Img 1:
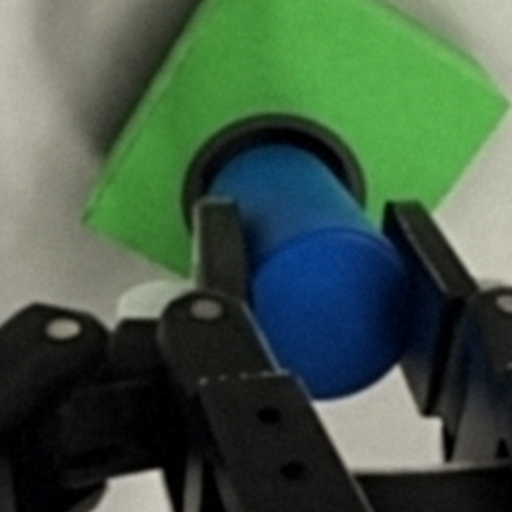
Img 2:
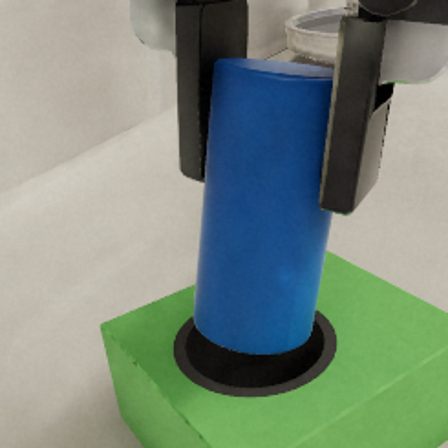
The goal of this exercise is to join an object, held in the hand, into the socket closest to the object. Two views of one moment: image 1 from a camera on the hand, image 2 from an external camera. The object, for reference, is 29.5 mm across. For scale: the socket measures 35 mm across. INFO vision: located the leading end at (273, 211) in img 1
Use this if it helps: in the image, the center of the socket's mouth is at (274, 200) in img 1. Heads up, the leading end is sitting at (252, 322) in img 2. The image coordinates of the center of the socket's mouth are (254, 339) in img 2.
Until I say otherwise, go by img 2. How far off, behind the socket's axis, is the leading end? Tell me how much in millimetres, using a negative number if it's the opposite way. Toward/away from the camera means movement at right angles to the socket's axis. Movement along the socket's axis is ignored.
0
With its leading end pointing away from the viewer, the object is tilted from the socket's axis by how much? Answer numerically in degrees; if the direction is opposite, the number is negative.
-6
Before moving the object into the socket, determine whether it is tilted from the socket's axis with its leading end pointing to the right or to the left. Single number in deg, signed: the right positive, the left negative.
-10
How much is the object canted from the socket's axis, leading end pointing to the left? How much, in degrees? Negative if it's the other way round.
+10
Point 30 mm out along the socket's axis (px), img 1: (277, 266)
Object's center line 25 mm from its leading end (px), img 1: (292, 247)
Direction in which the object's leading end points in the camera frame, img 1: [0.00, -0.19, 0.98]
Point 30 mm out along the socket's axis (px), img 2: (246, 234)
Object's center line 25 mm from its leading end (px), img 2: (264, 229)
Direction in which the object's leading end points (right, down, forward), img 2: [-0.10, 0.91, 0.40]
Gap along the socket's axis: 5 mm
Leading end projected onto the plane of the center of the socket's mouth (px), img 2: (253, 339)
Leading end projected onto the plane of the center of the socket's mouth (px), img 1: (272, 200)
